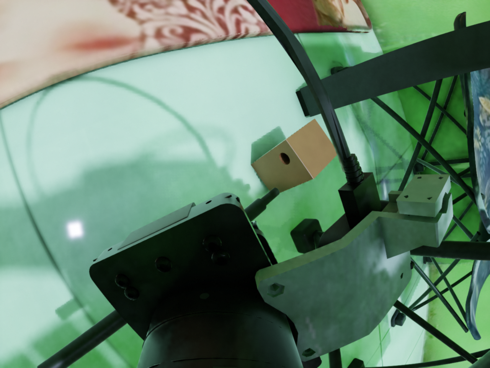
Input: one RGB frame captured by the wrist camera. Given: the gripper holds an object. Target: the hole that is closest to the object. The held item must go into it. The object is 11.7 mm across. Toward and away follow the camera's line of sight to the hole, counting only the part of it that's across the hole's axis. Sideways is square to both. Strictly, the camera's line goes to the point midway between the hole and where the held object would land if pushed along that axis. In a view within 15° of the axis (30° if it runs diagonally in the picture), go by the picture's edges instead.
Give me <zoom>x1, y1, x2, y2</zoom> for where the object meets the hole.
<zoom>230, 120, 330, 220</zoom>
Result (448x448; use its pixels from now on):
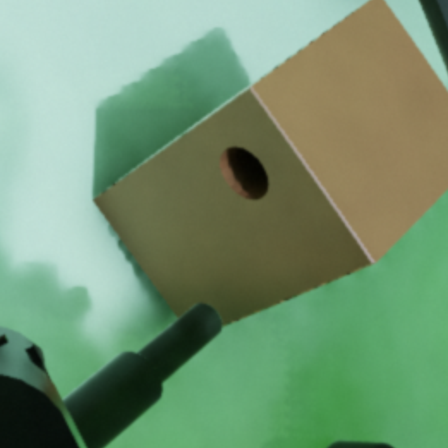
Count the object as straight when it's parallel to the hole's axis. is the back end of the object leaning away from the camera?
no
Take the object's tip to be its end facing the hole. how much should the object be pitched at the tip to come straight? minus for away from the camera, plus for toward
+6°
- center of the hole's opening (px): [243, 173]
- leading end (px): [208, 317]
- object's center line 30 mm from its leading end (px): [115, 396]
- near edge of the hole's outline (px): [258, 159]
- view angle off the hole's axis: 50 deg
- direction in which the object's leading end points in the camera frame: [0.66, -0.48, 0.58]
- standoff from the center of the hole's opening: 26 mm
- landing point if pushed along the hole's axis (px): [283, 250]
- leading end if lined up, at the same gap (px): [165, 236]
